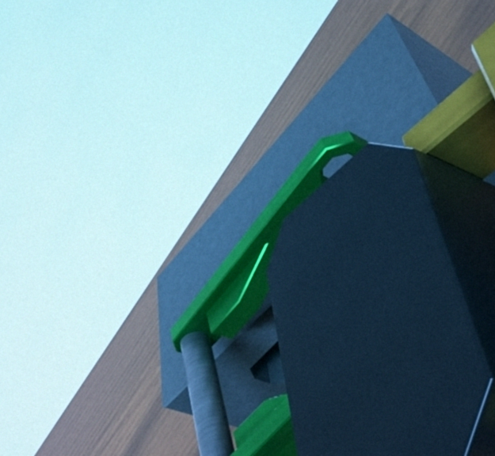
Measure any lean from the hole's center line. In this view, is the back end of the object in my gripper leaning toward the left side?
No

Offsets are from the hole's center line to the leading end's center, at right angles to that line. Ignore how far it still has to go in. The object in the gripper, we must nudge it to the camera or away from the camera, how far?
Away from the camera, 33 mm.

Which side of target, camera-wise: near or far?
Near.

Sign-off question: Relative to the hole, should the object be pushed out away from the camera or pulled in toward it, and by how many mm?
Out away from the camera, 33 mm

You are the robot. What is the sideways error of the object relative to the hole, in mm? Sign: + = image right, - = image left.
-16 mm
